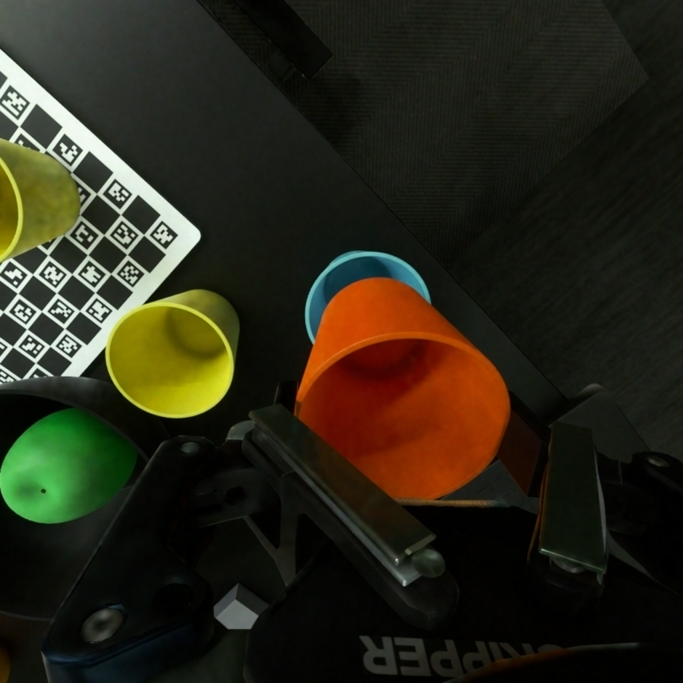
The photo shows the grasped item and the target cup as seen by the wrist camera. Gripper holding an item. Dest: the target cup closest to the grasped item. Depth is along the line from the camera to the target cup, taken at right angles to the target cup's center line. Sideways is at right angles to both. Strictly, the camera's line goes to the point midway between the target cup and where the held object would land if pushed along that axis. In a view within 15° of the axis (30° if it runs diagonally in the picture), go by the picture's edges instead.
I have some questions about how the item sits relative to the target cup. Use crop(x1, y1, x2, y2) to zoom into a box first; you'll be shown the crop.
crop(220, 190, 580, 550)
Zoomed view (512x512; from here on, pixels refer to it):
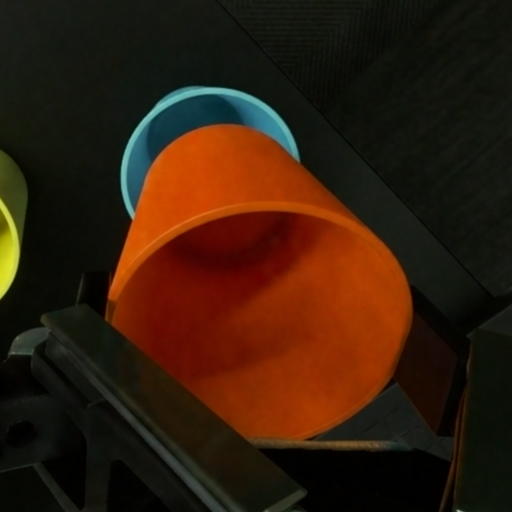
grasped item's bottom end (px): (221, 197)
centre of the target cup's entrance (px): (211, 178)
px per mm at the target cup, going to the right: 2.3
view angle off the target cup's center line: 18°
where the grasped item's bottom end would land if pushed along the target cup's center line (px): (209, 168)
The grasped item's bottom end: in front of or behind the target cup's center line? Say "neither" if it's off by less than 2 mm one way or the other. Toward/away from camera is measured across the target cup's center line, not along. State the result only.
in front
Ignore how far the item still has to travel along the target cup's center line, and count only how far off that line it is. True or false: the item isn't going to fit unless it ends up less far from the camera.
False
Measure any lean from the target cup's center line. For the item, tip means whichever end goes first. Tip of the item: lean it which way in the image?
Left
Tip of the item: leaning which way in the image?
Right
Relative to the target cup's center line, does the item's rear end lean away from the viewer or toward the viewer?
away
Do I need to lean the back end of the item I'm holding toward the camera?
Yes.
